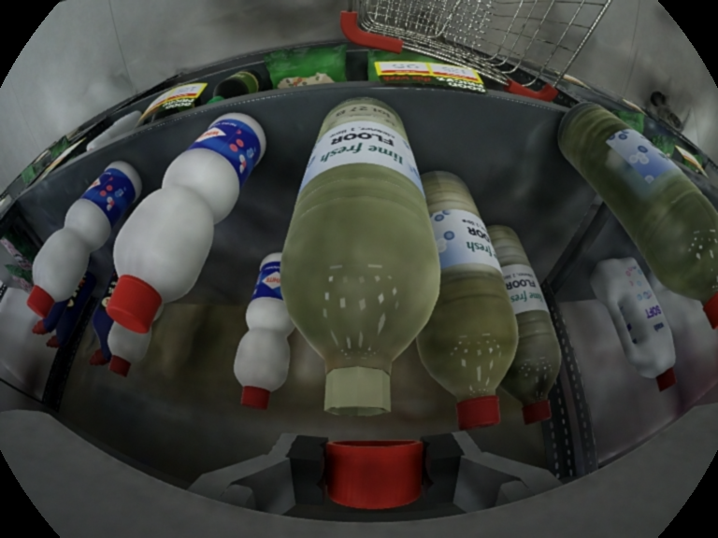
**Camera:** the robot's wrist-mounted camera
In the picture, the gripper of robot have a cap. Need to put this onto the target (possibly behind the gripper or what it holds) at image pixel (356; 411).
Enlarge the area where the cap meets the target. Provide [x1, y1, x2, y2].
[290, 348, 480, 538]
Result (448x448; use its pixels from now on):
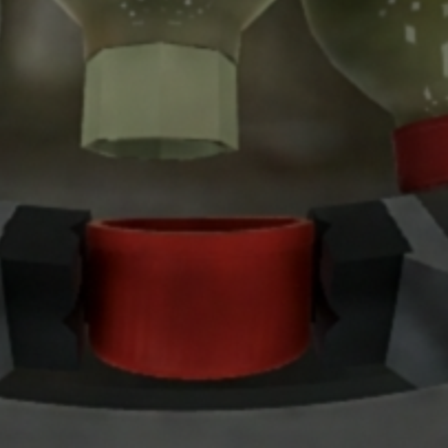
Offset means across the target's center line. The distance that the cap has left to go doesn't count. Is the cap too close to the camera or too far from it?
Too close
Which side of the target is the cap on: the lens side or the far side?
the lens side
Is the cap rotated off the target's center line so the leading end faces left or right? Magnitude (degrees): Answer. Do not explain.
0°
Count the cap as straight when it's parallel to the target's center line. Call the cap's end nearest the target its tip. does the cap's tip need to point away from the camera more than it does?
yes
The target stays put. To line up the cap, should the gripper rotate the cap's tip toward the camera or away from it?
Rotate the tip 7° away from the camera.
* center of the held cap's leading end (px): x=200, y=224
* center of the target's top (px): x=158, y=150
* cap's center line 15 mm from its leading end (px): x=199, y=326
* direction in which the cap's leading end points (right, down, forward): [0.01, -0.85, 0.53]
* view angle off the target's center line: 80°
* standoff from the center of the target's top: 1.34 cm
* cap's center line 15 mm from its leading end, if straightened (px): x=199, y=328
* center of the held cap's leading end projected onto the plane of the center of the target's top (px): x=200, y=132
